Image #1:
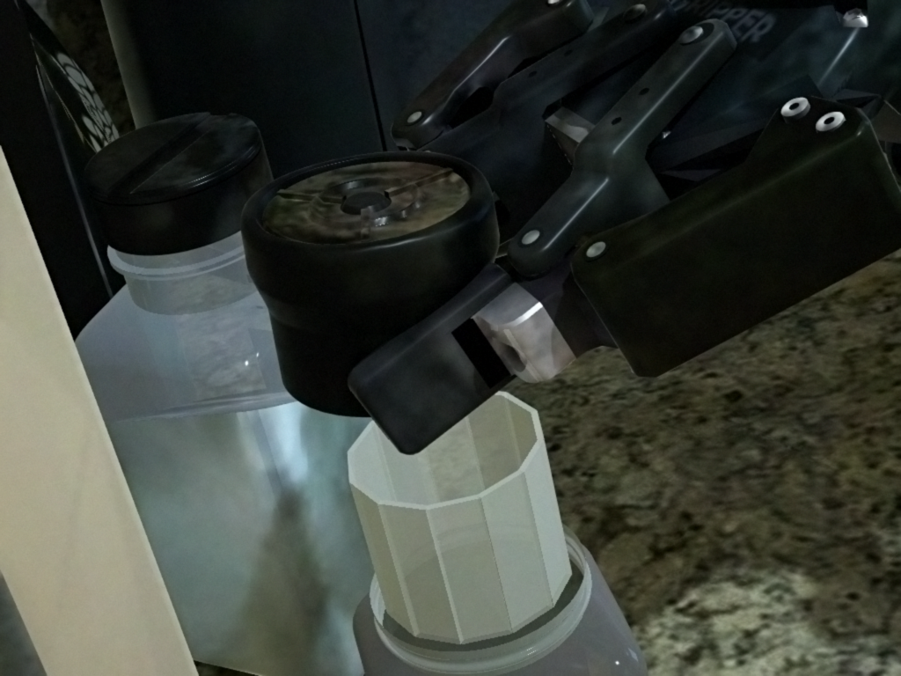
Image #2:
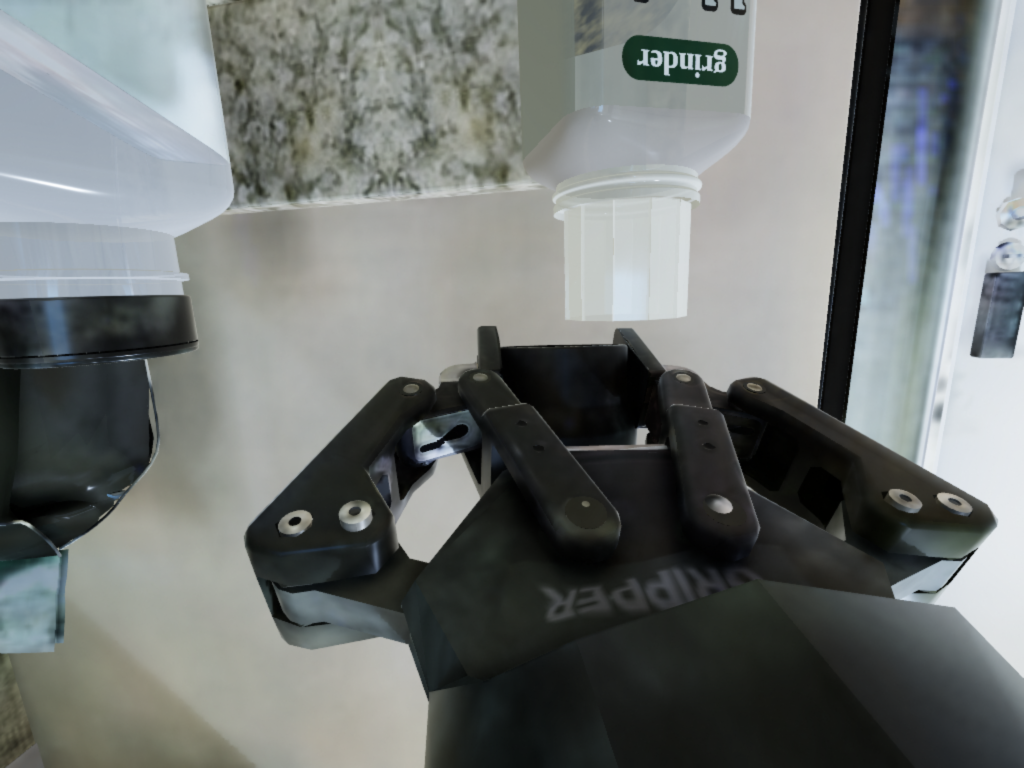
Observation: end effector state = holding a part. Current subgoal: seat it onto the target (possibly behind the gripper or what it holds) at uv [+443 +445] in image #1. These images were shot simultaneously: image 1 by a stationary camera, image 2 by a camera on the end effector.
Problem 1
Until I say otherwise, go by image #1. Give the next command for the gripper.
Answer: Tilt the part's back end 5.3 degrees to the left and 2.2 degrees nearer to the camera, pivoting on its leading end. Move the part 6.4 mm to the right and 22.0 mm nearer to the camera. Then slide it straight on.
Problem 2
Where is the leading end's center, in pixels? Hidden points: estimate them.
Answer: (391, 362)
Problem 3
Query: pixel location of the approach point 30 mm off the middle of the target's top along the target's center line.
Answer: (412, 321)
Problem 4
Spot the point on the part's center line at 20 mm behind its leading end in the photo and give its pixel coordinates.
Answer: (378, 278)
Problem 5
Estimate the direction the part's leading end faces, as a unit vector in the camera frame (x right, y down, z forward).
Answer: [0.11, 0.88, 0.47]
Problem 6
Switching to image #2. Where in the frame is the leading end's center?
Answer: (558, 345)
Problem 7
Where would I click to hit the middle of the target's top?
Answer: (623, 317)
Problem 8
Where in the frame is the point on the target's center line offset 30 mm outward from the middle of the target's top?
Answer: (622, 399)
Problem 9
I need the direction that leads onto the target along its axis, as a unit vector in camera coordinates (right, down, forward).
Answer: [-0.03, -0.98, -0.20]
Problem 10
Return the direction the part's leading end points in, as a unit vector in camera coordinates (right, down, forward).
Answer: [-0.03, -0.99, -0.10]
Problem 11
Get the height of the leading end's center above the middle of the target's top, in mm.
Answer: 9.1
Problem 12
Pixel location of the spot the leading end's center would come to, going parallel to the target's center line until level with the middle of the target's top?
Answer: (558, 319)
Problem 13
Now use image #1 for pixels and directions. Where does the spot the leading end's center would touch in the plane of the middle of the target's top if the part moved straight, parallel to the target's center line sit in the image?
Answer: (400, 397)
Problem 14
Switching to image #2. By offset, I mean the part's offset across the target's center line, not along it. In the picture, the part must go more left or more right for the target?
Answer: More right
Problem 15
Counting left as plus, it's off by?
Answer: 22.4 mm
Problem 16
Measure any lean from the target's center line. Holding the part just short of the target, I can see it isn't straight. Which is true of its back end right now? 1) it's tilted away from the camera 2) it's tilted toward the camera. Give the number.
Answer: 2
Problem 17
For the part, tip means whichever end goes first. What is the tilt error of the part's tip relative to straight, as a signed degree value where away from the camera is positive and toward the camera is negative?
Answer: +5.7°
